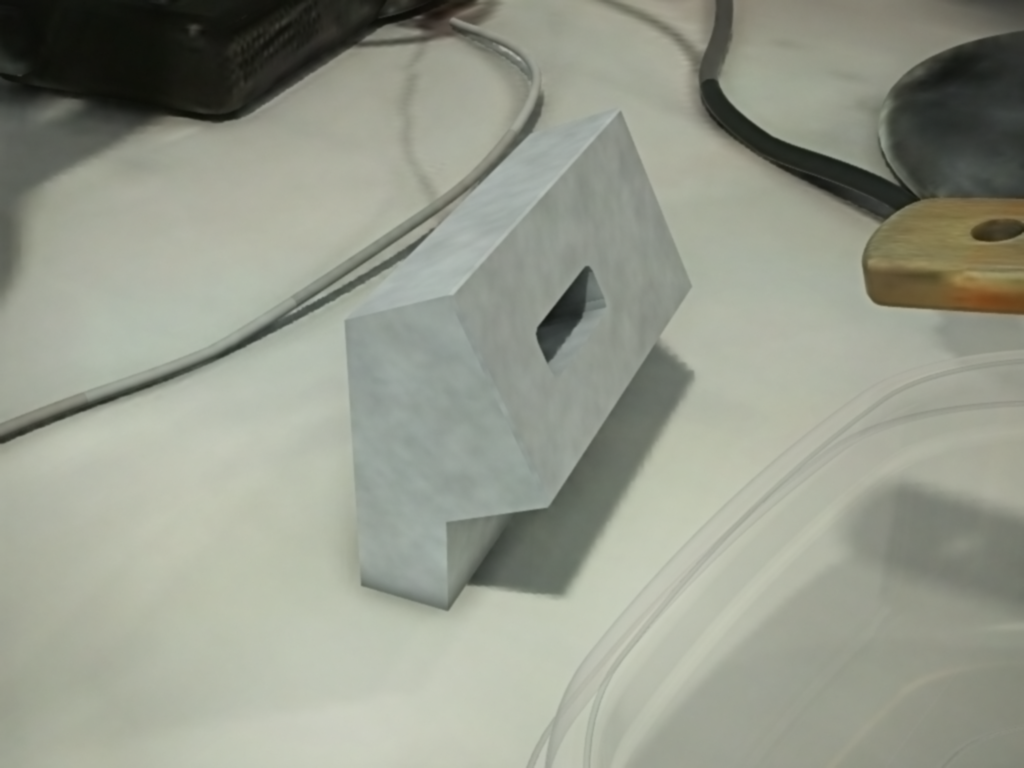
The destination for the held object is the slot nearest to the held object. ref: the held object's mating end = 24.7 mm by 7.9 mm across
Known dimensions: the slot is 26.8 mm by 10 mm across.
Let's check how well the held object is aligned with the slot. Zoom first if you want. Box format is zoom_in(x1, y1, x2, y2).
zoom_in(410, 40, 1010, 640)
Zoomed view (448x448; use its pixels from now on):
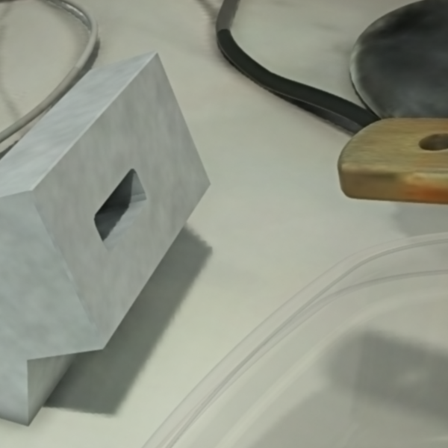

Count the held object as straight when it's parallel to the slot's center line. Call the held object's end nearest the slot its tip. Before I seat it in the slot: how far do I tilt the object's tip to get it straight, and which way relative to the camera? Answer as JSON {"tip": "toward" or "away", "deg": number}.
{"tip": "toward", "deg": 5.2}

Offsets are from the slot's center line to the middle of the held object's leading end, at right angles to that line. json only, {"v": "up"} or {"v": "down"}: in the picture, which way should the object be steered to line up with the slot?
{"v": "down"}

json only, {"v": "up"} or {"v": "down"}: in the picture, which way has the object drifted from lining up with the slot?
{"v": "up"}

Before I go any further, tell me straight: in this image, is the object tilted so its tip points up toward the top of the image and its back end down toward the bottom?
Yes

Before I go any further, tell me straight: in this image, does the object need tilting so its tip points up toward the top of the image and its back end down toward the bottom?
No

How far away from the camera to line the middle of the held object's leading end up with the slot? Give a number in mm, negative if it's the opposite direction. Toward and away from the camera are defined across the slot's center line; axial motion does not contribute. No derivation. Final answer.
+4.1

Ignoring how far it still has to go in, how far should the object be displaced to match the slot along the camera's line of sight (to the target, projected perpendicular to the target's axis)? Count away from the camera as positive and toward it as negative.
+4.1 mm

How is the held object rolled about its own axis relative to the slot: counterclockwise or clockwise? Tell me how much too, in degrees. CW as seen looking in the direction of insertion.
Clockwise, 0.9 degrees

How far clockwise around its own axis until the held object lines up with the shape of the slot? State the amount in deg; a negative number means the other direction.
-0.9
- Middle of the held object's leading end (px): (347, 156)
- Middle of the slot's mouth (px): (121, 209)
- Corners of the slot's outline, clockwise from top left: (133, 165), (148, 200), (108, 255), (92, 218)
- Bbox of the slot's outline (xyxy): [92, 165, 148, 255]
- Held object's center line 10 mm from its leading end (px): (394, 158)
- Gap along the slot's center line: 57.4 mm
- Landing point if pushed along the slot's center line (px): (112, 207)
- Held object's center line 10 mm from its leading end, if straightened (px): (395, 145)
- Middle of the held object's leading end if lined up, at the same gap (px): (354, 158)
